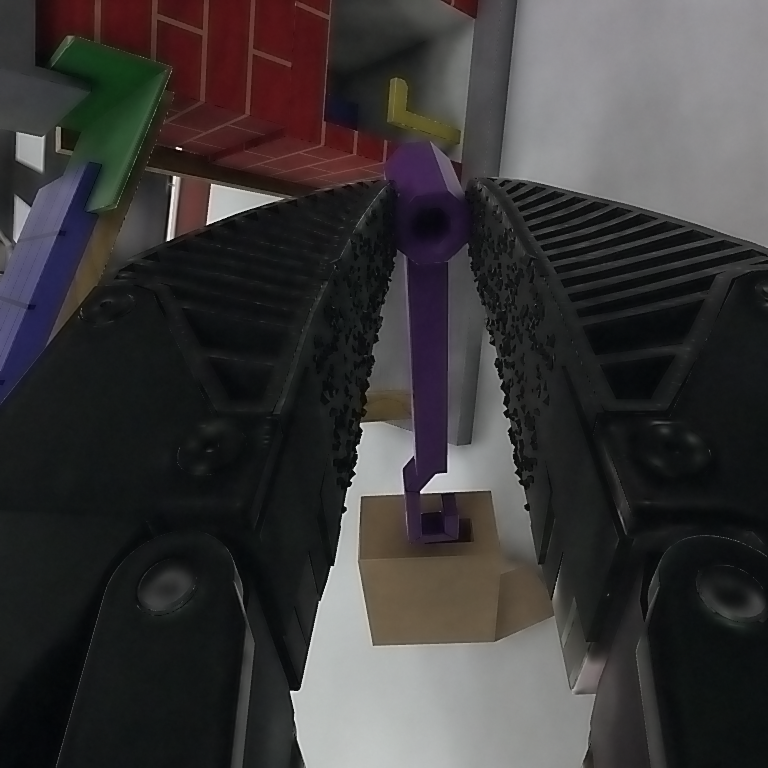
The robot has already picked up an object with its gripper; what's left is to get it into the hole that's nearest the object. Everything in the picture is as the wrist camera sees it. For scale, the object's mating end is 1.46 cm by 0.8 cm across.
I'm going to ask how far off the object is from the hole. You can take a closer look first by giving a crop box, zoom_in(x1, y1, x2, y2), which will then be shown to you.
zoom_in(290, 330, 600, 640)
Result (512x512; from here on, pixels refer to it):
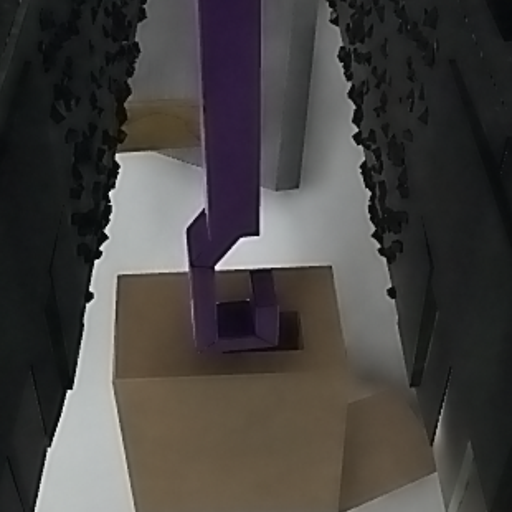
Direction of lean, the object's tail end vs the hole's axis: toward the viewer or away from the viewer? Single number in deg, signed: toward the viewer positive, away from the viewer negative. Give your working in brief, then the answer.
If it were straight, the object would be seen about 36° from end-on
It's seen about 35° from end-on
Its tail end leans 36 - 35 = 1° toward the viewer, so its leading end points away from the viewer
Answer: 1
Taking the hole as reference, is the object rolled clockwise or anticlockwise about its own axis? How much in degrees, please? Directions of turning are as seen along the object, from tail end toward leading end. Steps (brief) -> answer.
Across its leading end, its midline runs from (194, 335) to (274, 328)
Matched to the hole, that would run from (193, 333) to (275, 330)
So it's rolled about 4° anticlockwise
Answer: Anticlockwise, 4 degrees
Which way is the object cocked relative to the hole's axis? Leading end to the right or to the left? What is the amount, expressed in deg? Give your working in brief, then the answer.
Leading end at (234, 332)
50 mm back along its center line: (229, 131)
If it were straight, that would be at (226, 125)
The difference has a component of 3.2 px to the right
At about 6.81 px/mm, that's 3.2 / 6.81 = 0.5 mm
Its tail end leans asin(0.5 / 50) = 1° that way, so its leading end points to the left
Answer: Left, 1 degree
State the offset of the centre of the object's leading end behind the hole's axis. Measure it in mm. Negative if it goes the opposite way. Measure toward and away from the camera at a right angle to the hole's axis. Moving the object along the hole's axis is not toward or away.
-10.4
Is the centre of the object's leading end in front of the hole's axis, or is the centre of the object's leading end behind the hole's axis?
In front
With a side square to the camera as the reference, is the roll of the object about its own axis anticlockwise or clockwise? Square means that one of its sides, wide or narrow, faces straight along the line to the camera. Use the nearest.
Anticlockwise
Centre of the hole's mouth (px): (261, 331)
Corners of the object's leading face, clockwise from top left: (191, 317), (271, 309), (278, 347), (196, 355)
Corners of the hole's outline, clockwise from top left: (219, 314), (299, 310), (304, 350), (221, 353)
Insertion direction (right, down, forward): [0.08, 0.77, 0.64]
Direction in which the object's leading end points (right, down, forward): [0.07, 0.75, 0.66]
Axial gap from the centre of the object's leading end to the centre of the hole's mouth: 14.0 mm
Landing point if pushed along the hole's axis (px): (236, 377)
